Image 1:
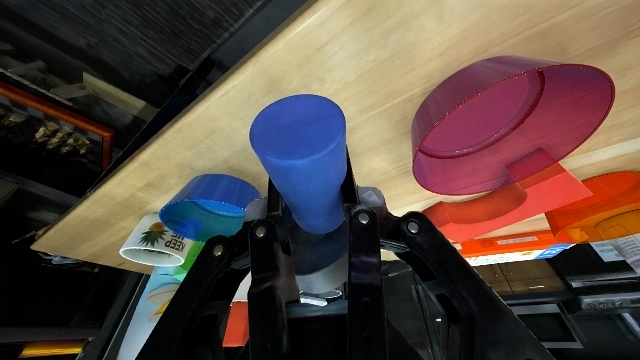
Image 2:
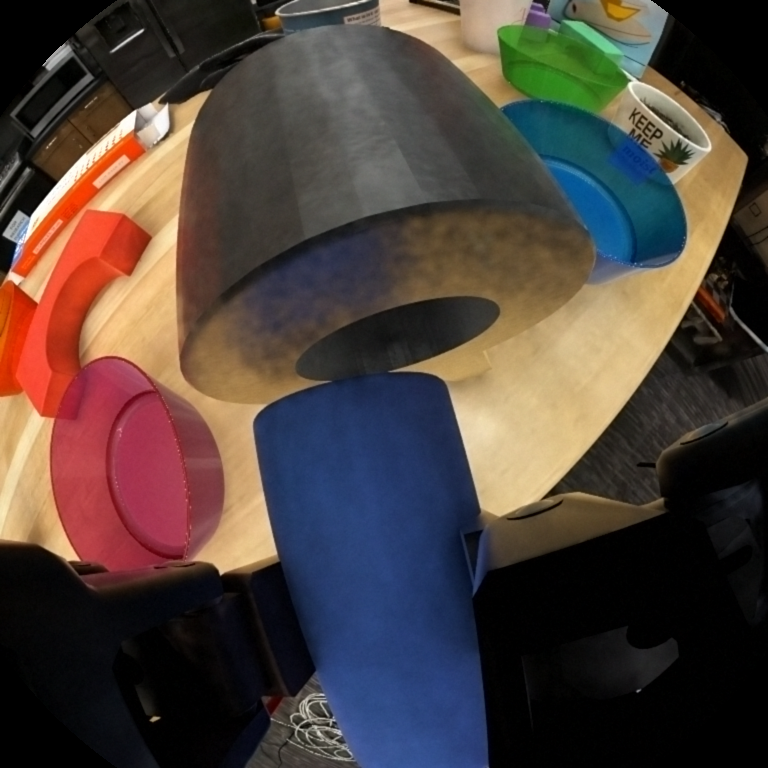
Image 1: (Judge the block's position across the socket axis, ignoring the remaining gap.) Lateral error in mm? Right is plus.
13 mm
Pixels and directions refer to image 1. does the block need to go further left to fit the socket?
yes
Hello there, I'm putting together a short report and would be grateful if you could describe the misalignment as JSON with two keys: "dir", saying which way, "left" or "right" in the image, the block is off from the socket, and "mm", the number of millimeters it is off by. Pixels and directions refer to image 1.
{"dir": "right", "mm": 13}
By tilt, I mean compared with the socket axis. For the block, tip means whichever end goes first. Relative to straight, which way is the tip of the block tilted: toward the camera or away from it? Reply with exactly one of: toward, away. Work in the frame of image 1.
away
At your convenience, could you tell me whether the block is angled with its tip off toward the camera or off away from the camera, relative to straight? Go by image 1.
Away
